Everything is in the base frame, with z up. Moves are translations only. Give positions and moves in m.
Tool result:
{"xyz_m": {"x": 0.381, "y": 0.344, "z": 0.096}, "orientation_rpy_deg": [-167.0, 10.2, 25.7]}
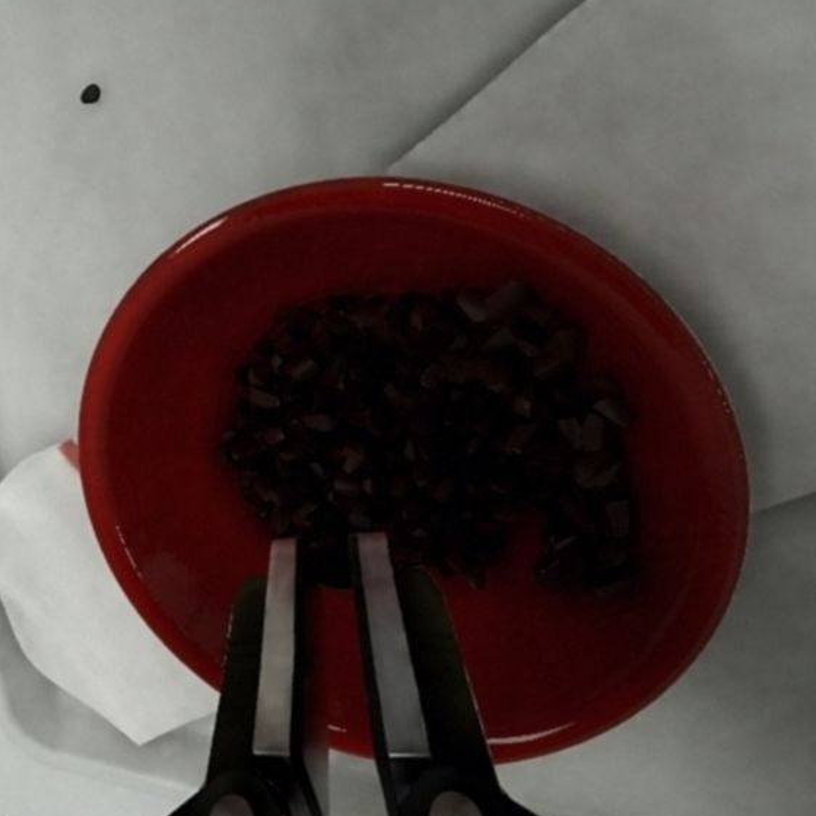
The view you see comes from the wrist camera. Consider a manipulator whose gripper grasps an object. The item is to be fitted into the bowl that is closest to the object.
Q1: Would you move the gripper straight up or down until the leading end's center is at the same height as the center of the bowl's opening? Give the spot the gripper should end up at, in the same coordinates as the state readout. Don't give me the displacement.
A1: {"x": 0.381, "y": 0.344, "z": 0.063}
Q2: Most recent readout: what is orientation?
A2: [-167.0, 10.2, 25.7]
